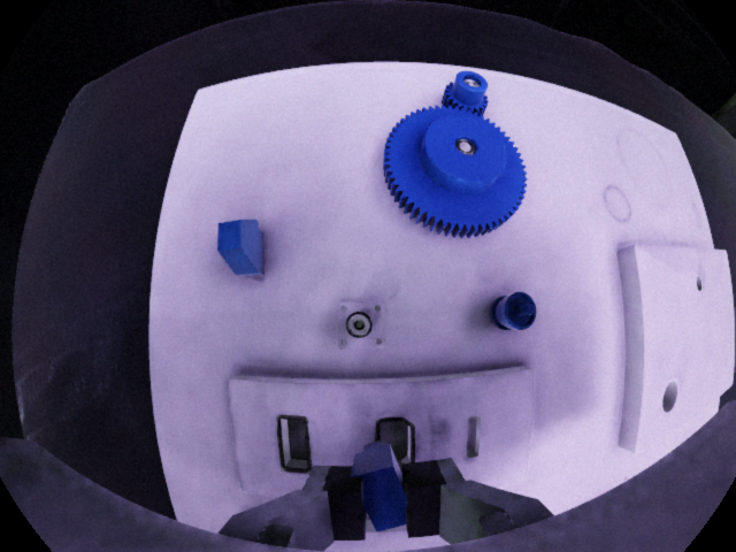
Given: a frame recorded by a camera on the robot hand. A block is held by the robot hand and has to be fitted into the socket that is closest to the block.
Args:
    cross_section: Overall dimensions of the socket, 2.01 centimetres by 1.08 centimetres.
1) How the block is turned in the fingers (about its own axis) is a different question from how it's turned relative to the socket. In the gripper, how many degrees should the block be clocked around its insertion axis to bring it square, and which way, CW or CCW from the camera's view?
17° CW

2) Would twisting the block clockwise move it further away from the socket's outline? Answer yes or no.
No

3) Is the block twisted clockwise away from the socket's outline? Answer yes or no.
No

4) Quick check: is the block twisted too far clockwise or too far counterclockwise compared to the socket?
counterclockwise

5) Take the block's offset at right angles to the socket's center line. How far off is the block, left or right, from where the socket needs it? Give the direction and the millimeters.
5.3 mm left

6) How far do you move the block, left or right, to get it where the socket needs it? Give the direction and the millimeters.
5.3 mm right

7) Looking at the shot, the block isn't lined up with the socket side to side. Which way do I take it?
Right

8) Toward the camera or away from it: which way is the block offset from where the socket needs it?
Away
